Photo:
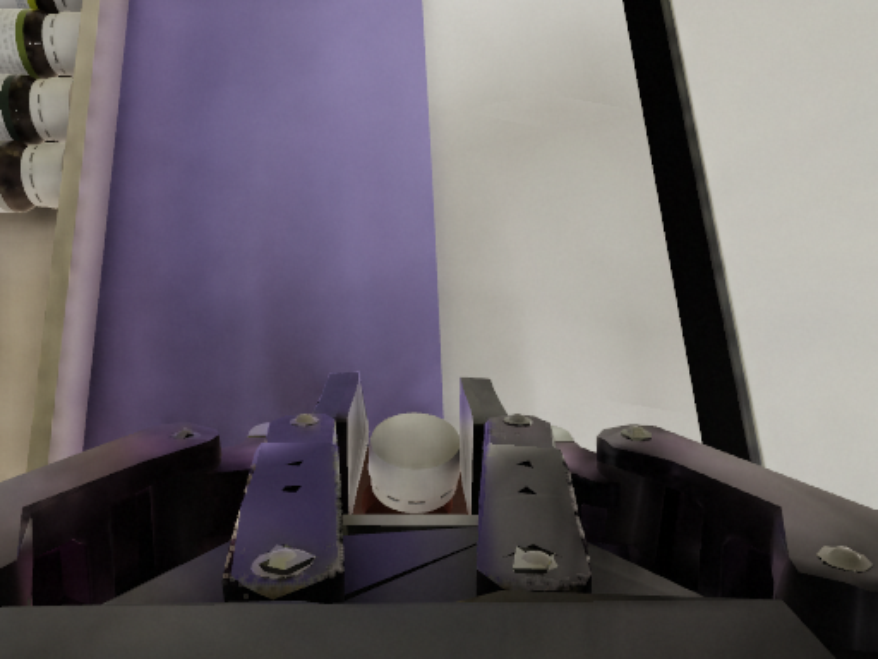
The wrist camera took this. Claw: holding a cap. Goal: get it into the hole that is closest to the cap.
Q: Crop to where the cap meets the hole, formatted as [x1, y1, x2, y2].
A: [300, 390, 500, 590]
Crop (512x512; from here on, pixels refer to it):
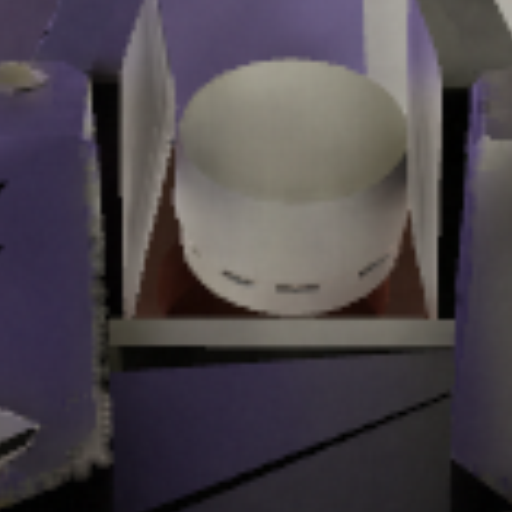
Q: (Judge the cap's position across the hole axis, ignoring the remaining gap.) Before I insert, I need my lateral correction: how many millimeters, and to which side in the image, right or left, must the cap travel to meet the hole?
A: 1.6 mm, left
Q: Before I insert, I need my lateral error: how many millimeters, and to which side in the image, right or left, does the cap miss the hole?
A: 1.6 mm, right
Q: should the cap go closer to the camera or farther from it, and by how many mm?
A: farther from the camera, 3.4 mm
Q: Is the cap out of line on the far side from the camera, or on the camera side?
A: On the camera side, 3.4 mm.
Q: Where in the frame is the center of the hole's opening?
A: (273, 283)
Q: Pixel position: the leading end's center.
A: (291, 238)
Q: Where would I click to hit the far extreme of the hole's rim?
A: (275, 203)
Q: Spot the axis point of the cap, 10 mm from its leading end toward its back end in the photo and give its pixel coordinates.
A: (293, 156)
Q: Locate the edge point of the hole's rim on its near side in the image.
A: (270, 371)
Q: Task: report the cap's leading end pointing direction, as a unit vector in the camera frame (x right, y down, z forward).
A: [-0.04, 0.86, 0.51]
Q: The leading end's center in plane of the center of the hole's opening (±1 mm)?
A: no
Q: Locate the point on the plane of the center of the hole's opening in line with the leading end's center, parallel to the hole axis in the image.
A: (289, 308)
